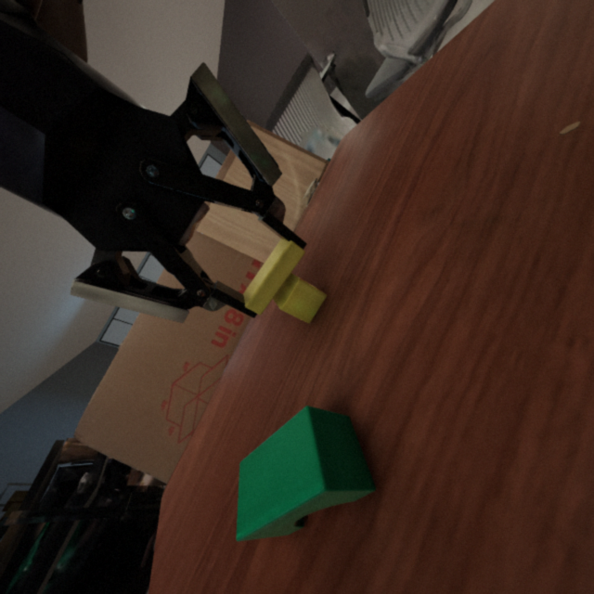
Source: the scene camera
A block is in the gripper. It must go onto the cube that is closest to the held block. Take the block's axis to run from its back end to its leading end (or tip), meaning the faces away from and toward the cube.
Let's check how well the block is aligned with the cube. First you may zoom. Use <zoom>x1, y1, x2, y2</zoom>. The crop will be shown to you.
<zoom>220, 210, 350, 340</zoom>
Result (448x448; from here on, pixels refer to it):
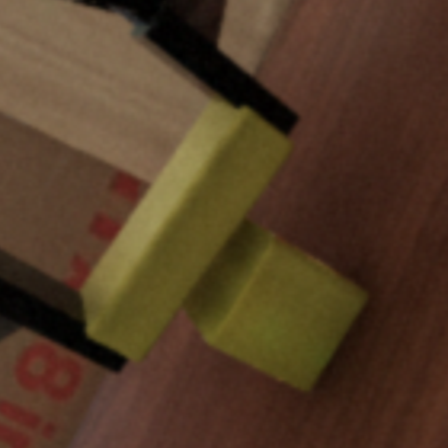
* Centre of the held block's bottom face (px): [204, 241]
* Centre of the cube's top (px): [222, 274]
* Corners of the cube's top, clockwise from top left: [234, 210], [276, 234], [208, 347], [176, 307]
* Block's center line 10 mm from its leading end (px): [170, 218]
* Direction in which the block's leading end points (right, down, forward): [0.75, 0.49, 0.44]
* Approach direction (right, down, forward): [0.78, 0.43, 0.45]
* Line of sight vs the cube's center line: 67.2°
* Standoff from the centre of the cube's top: 7 mm
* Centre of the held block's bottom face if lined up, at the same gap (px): [197, 260]
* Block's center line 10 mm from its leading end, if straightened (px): [169, 221]
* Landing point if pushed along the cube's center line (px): [228, 255]

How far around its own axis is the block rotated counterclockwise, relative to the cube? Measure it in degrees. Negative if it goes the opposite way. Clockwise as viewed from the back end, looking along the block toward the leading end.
-3.7

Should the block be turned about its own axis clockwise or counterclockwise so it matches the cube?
Counterclockwise

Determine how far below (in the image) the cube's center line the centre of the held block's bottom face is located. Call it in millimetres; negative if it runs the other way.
-5

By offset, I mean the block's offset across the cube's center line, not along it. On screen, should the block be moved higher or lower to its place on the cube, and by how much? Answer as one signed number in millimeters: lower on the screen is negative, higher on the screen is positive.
-5 mm

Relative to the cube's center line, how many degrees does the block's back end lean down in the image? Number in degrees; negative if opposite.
-3.6

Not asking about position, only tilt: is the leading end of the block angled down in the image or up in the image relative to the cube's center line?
Down

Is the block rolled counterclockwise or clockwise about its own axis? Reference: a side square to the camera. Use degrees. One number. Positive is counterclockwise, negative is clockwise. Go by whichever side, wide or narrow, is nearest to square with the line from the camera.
-5.5
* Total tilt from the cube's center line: 3.8°
